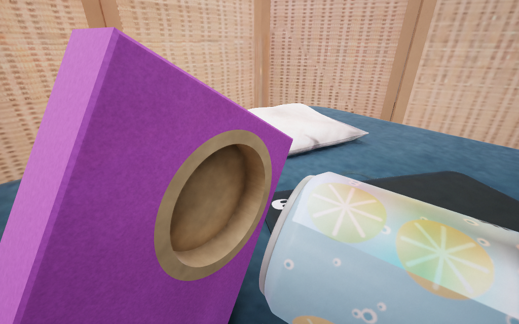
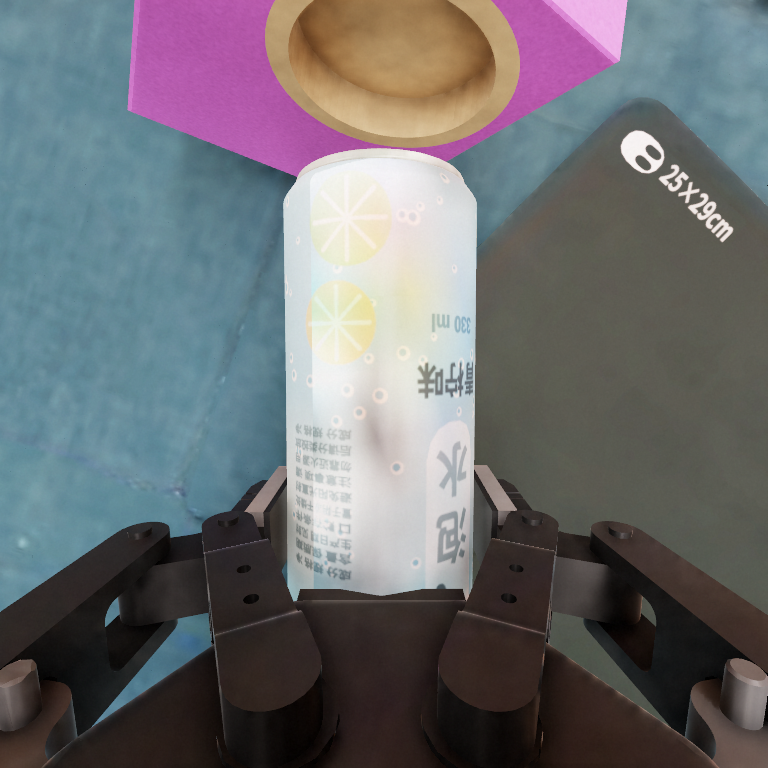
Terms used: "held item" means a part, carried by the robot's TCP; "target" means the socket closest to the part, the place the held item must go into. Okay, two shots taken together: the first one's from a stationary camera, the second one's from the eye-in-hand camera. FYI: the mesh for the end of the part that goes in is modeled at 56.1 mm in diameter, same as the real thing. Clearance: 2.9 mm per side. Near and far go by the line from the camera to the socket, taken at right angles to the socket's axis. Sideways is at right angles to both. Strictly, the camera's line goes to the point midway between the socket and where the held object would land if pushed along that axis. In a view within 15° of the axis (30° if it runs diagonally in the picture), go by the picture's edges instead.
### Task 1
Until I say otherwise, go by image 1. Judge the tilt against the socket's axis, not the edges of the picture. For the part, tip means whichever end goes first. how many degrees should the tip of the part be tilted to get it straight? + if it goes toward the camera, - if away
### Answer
-8°

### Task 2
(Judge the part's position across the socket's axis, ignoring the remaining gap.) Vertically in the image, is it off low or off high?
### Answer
High

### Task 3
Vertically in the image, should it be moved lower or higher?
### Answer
Lower
